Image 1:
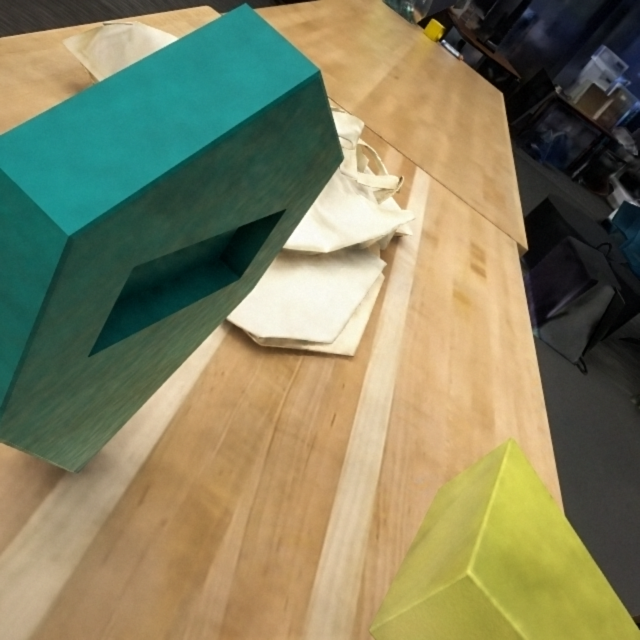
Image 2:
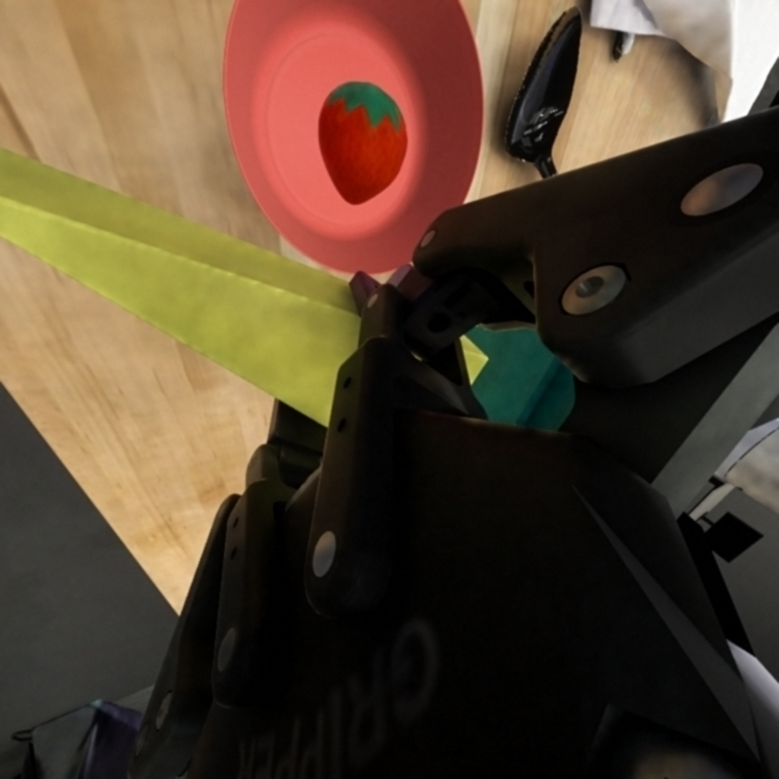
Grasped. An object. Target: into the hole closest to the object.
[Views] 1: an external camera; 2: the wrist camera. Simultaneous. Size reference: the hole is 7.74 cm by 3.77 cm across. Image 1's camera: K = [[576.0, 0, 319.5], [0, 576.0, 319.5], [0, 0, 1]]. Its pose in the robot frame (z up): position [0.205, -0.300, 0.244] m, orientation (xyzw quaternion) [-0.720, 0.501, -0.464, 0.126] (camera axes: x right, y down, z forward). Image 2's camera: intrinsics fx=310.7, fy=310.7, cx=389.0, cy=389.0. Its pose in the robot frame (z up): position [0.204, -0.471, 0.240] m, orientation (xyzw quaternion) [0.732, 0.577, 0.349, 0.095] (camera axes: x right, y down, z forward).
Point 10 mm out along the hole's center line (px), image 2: (544, 407)
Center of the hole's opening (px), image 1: (198, 274)
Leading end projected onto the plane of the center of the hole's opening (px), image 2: (552, 407)
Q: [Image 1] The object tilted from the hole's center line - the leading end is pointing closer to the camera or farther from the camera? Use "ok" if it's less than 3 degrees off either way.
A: ok
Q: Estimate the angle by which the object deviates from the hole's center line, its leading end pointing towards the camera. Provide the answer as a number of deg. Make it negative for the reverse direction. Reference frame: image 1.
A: -1
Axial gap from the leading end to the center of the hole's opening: 10.9 cm
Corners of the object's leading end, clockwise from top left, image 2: (448, 319), (489, 358), (410, 476), (387, 428)
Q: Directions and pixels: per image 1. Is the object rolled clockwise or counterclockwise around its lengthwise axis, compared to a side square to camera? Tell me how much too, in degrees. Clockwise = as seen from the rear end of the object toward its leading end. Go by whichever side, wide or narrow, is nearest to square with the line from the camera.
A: 32 degrees counterclockwise
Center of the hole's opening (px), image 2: (553, 408)
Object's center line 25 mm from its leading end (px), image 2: (388, 394)
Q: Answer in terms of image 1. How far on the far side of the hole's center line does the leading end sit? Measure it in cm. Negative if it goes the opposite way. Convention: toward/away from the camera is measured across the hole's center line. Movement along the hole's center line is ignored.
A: 0.0
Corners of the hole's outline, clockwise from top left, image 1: (133, 267), (287, 208), (239, 279), (87, 358)
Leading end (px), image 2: (429, 400)
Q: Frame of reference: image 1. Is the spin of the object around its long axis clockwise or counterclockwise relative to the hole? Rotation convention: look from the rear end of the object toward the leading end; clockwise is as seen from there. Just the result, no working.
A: Clockwise
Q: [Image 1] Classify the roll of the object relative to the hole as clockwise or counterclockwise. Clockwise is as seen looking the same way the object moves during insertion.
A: Clockwise
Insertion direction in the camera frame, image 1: [-0.72, -0.69, 0.10]
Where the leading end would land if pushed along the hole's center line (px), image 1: (198, 275)
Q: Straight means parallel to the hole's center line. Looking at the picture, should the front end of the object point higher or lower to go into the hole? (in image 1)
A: lower
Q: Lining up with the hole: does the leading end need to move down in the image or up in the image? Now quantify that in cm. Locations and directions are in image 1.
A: 0.0 cm
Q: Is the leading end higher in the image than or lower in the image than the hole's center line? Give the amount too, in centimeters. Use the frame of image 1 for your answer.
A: 0.0 cm
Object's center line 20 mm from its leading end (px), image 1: (496, 571)
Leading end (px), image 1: (449, 519)
